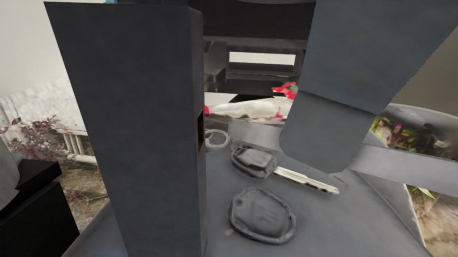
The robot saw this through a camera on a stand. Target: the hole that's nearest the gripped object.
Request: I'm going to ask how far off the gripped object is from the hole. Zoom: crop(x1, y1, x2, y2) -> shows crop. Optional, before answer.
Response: crop(180, 50, 300, 170)
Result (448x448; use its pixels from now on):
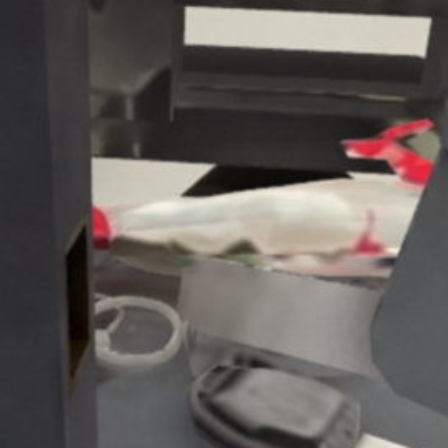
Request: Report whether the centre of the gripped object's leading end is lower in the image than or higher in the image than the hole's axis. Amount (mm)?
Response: higher, 2.2 mm
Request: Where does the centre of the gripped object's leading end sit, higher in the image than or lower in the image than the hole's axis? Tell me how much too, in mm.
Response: higher, 2.2 mm
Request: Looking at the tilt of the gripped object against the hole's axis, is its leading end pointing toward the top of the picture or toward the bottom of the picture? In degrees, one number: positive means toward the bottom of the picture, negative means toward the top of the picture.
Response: -8
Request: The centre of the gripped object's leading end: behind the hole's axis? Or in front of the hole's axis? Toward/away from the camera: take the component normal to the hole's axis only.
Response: behind
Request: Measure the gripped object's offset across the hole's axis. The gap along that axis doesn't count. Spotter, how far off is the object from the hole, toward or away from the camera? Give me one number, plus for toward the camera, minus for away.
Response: -6.9 mm
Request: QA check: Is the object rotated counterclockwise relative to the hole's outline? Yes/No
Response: No
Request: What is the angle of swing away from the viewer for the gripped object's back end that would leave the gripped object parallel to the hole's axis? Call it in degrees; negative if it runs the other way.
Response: 22
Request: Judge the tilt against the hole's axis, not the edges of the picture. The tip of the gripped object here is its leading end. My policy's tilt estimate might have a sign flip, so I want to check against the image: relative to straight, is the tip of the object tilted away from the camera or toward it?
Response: The tip is tilted away from the camera.
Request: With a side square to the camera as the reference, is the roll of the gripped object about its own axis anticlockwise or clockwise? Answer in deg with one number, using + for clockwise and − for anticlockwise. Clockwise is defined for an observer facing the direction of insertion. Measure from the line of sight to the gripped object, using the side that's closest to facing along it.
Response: -8
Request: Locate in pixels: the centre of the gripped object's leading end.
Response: (183, 289)
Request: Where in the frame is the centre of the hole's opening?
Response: (78, 302)
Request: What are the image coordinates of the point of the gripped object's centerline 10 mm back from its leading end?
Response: (267, 308)
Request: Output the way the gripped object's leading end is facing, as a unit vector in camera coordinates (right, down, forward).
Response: [-0.88, -0.20, 0.43]
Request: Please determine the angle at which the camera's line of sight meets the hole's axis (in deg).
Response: 78°
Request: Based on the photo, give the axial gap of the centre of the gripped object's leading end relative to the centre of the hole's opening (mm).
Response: 10.1 mm
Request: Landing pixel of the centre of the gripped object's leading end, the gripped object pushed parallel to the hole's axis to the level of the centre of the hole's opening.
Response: (93, 282)
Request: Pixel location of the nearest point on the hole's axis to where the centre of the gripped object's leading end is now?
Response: (176, 309)
